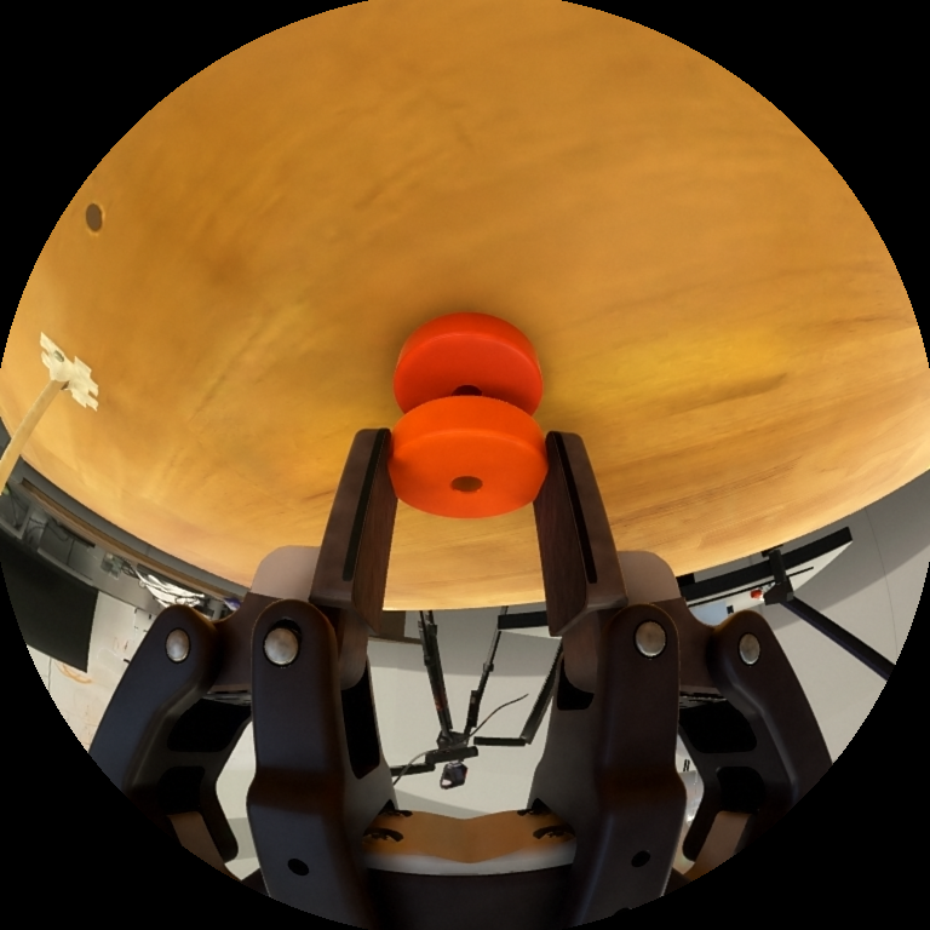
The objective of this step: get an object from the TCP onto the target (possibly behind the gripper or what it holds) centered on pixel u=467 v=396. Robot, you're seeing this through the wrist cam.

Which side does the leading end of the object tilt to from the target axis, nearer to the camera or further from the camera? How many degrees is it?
Further, 0.5°
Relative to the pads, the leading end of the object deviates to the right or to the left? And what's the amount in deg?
Left, 0.1°
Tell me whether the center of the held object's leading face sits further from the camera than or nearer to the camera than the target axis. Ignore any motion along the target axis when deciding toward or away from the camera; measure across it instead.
Further
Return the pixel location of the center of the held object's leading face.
[467, 449]
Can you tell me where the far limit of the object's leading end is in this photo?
[465, 488]
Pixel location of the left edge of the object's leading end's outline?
[390, 448]
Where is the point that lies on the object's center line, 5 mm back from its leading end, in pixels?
[467, 467]
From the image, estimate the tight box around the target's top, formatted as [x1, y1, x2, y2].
[392, 333, 543, 442]
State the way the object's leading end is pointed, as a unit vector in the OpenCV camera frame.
[0.01, -0.83, 0.56]
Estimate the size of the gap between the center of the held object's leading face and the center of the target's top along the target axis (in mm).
11.0 mm
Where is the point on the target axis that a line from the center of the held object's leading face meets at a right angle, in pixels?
[466, 431]
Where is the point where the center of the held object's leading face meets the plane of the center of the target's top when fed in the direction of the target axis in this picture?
[468, 415]
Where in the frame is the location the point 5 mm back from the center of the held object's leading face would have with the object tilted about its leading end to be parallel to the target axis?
[466, 467]
